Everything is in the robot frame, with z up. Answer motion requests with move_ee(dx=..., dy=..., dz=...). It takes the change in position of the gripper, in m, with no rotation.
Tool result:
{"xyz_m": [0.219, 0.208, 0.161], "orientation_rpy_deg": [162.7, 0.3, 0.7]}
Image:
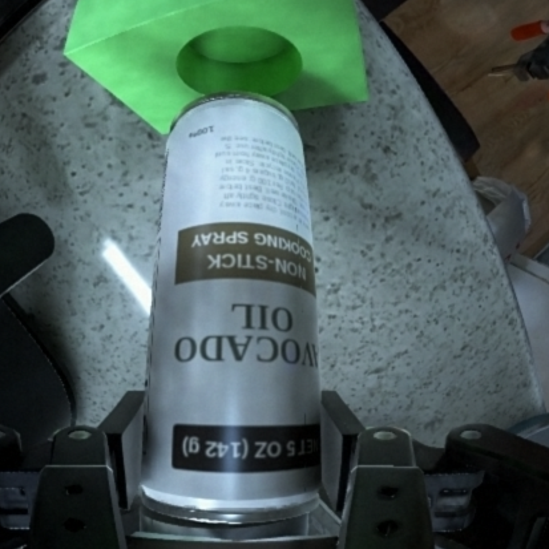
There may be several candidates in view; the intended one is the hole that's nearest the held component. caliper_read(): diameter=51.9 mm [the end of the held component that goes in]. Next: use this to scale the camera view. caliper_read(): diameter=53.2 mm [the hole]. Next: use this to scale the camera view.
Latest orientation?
[162.7, 0.3, 0.7]
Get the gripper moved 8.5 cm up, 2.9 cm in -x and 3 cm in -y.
move_ee(dx=-0.029, dy=-0.030, dz=0.085)
